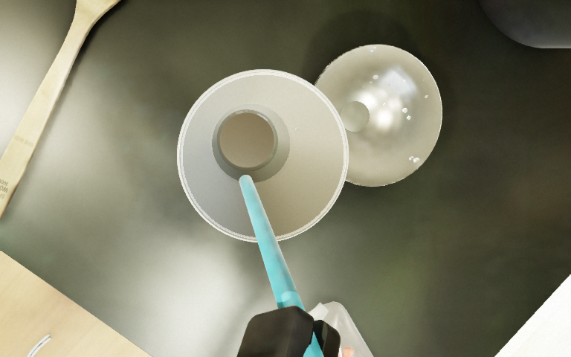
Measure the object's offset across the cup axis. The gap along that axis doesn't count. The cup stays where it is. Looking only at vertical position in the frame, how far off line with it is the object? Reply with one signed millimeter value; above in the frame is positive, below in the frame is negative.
-11.5 mm
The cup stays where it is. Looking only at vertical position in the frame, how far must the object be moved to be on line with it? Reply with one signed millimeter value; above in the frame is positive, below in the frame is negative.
+11.5 mm
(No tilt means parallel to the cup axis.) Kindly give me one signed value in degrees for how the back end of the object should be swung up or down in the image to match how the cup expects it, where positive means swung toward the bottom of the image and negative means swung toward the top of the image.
-10°
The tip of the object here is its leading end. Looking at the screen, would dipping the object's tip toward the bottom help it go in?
Yes
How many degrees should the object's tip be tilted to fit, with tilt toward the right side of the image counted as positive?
3°
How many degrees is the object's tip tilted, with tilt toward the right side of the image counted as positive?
-3°
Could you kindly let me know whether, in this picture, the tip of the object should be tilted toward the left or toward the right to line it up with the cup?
The tip should be tilted toward the right.
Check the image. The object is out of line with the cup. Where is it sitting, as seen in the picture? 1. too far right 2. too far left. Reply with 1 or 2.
2
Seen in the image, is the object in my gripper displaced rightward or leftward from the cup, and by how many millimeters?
Leftward, 11.7 mm
